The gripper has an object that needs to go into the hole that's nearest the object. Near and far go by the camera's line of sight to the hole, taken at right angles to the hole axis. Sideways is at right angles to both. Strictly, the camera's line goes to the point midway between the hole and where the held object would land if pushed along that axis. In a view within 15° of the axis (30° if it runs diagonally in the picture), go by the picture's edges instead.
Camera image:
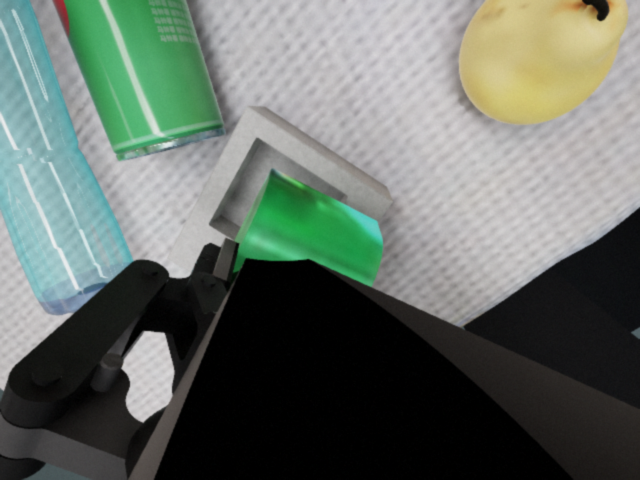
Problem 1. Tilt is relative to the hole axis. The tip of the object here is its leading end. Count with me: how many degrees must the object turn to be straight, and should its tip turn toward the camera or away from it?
7 degrees, away from the camera.

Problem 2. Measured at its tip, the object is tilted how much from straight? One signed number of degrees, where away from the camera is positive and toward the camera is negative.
-7°

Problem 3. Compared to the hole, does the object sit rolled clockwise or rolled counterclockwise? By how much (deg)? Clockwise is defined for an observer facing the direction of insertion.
counterclockwise, 3°

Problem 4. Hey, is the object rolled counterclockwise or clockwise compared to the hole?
counterclockwise
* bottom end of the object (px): (298, 241)
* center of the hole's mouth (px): (276, 210)
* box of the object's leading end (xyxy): [223, 167, 378, 302]
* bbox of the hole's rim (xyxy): [208, 136, 348, 277]
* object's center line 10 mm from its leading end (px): (298, 251)
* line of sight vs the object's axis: 31°
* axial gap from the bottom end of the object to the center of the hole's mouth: 28.6 mm
